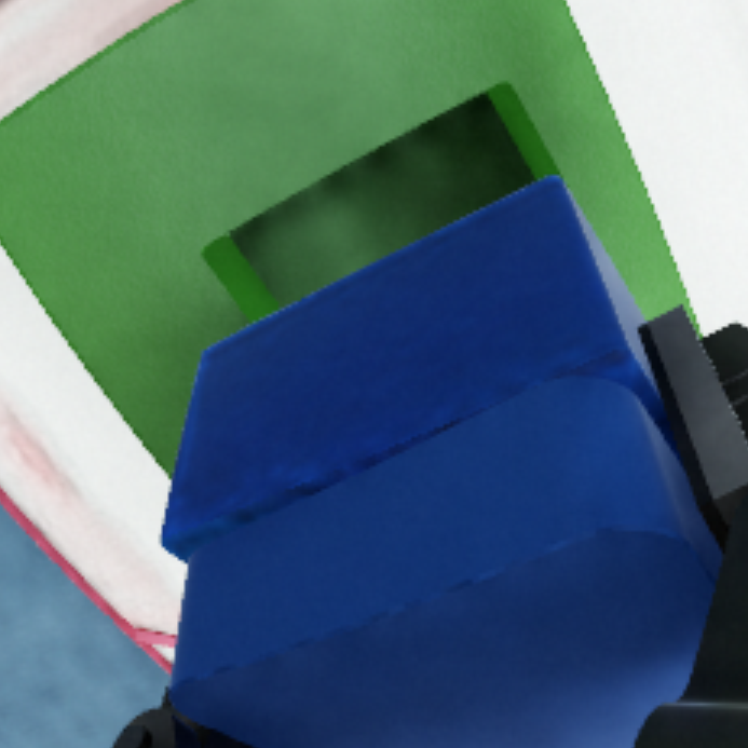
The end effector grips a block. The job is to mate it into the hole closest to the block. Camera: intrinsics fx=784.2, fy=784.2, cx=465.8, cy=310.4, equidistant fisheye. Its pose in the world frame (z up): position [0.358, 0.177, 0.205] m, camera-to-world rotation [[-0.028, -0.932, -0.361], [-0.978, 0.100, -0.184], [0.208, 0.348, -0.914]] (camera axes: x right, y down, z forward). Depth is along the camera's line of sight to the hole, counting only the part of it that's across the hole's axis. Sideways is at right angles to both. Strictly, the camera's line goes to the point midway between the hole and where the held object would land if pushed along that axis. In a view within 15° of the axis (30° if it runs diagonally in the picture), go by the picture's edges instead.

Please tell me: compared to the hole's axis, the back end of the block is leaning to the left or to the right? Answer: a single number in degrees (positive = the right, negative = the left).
-12
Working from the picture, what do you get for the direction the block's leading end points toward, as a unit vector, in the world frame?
[0.28, -0.12, -0.95]
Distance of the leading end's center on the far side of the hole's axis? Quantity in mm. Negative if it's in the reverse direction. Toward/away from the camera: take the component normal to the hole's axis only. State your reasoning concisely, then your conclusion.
Leading end at (464, 383), hole at (435, 293)
Gap along the axis ≈ 29.5 mm
Pushed straight in, it lands at (434, 319)
Its miss has a component of 22.4 px further from the camera
Scale that way ≈ 4.67 px/mm
Offset = 22.4 / 4.67 = 4.8 mm
Final answer: +4.8
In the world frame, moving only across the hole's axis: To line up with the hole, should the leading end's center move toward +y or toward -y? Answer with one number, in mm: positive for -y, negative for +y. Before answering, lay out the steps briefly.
Move to the right ≈ 2.6 mm, along [0.38, -0.93, 0.00]
Move further from the camera ≈ -4.8 mm, along [-0.93, -0.38, 0.00]
y: 2.6 × -0.93 + -4.8 × -0.38 = -0.6 mm
Final answer: +0.6
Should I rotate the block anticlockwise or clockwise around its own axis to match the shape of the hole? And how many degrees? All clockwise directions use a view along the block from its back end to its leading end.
3° clockwise
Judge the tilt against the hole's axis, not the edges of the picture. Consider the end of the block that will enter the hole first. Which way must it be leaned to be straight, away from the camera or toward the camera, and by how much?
Away from the camera, 13°
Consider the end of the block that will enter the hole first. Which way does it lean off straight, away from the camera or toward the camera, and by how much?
Toward the camera, 13°
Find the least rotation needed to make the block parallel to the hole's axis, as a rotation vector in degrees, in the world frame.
[7, 17, 0]
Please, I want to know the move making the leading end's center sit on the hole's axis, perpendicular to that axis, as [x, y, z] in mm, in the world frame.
[5.4, -0.6, 0.0]
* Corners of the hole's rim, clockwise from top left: (200, 248), (525, 70), (641, 332), (359, 487)
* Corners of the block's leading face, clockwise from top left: (200, 347), (578, 158), (693, 409), (387, 534)
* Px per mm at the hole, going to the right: 5.1
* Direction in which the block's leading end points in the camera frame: [-0.09, -0.61, 0.79]
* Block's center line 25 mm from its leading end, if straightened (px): (502, 461)
